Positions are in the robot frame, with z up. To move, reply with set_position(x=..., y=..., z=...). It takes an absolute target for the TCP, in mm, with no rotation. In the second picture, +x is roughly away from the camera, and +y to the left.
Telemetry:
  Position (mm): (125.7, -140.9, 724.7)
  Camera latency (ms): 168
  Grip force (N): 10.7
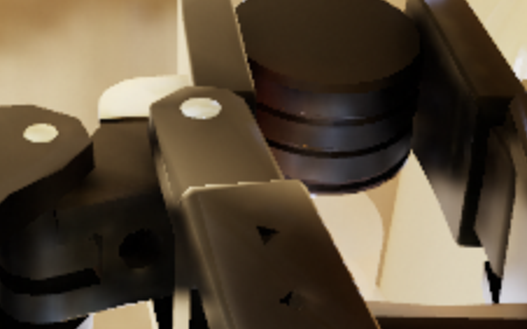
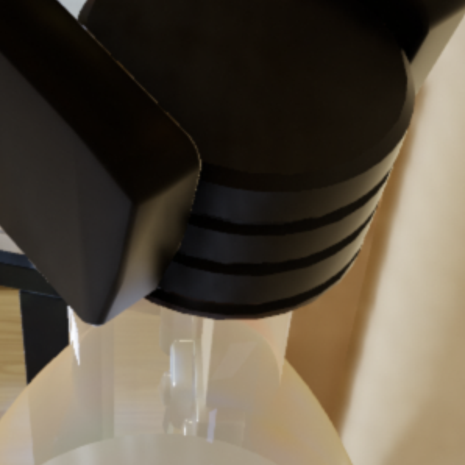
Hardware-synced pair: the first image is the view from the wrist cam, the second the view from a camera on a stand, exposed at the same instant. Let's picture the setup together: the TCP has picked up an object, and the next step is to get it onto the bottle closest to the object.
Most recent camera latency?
168 ms

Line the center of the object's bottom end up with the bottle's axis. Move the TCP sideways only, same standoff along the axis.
set_position(x=129.7, y=-137.8, z=724.7)
